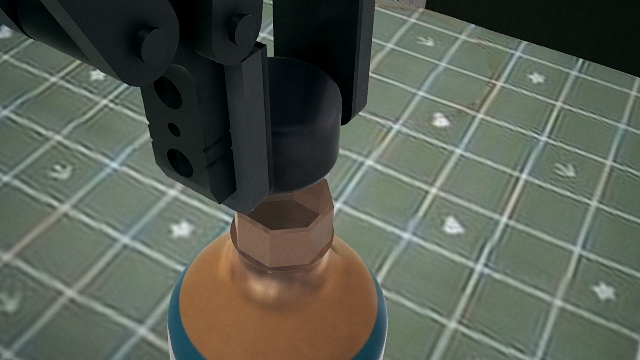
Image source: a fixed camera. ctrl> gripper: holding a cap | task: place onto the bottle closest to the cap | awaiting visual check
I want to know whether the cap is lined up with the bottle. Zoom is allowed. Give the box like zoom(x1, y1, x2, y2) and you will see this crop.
zoom(140, 0, 410, 270)
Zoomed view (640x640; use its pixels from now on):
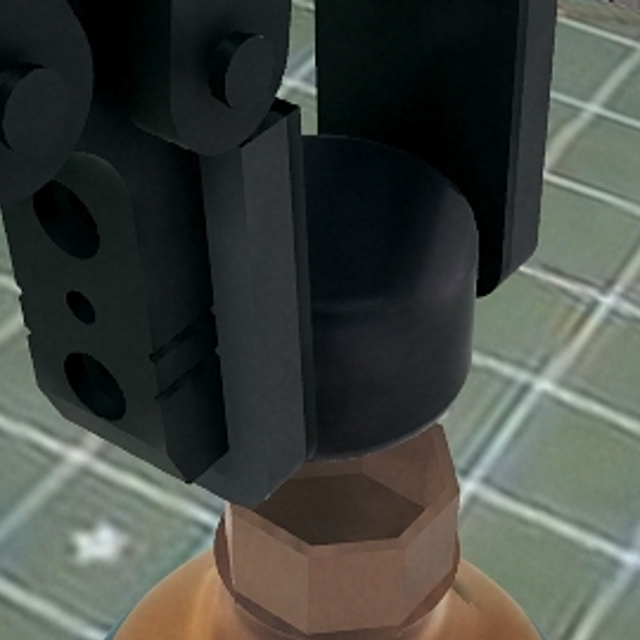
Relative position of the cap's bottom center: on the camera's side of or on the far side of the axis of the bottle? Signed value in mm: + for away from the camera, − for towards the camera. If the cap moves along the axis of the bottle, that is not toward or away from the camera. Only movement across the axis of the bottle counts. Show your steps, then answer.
Bottom at x=316, y=366, bottle at x=339, y=468
Gap along the axis ≈ 12.4 mm
Pushed straight on, it lands at x=313, y=456
Its miss has a component of 10.7 px away from the camera
Scale that way ≈ 7.12 px/mm
Offset = 10.7 / 7.12 = 1.5 mm
=> +1.5
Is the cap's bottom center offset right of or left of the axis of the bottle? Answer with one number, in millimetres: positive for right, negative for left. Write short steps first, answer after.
Bottom at x=316, y=366, bottle at x=339, y=468
Gap along the axis ≈ 12.4 mm
Pushed straight on, it lands at x=313, y=456
Its miss has a component of 26.5 px left
Scale that way ≈ 9.9 px/mm
Offset = 26.5 / 9.9 = 2.7 mm
=> -2.7
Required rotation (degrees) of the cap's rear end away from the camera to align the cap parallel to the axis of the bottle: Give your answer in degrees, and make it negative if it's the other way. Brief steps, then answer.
Bottom at x=316, y=366
10 mm back along its center line: x=313, y=282
If it were straight, that would be at x=318, y=286
The difference has a component of 3.5 px away from the camera
At about 6.99 px/mm, that's 3.5 / 6.99 = 0.5 mm
Its rear end leans asin(0.5 / 10) = 3° that way, so its bottom points towards the camera
=> -3
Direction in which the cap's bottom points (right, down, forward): [-0.02, 0.74, 0.67]
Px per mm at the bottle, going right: 9.9
